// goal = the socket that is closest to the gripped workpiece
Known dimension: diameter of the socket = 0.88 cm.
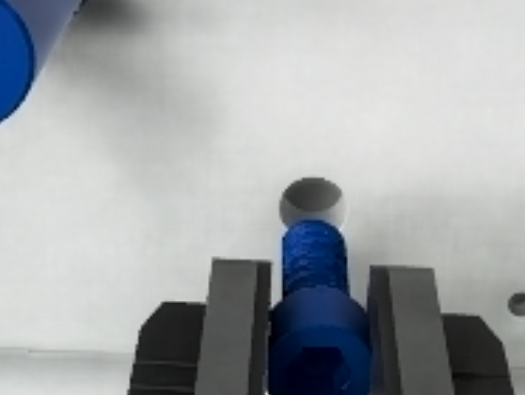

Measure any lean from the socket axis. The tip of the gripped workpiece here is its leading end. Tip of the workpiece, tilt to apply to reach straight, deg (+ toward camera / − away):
-5°
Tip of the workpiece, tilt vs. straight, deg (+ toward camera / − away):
5°
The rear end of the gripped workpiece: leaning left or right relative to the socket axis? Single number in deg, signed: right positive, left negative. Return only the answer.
+1
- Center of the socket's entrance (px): (313, 208)
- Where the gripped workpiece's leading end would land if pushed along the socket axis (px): (312, 208)
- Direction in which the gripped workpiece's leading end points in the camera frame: [0.02, -0.41, 0.91]
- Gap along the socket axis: 12.0 mm
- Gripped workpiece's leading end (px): (313, 245)
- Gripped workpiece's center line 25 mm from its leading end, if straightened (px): (315, 338)
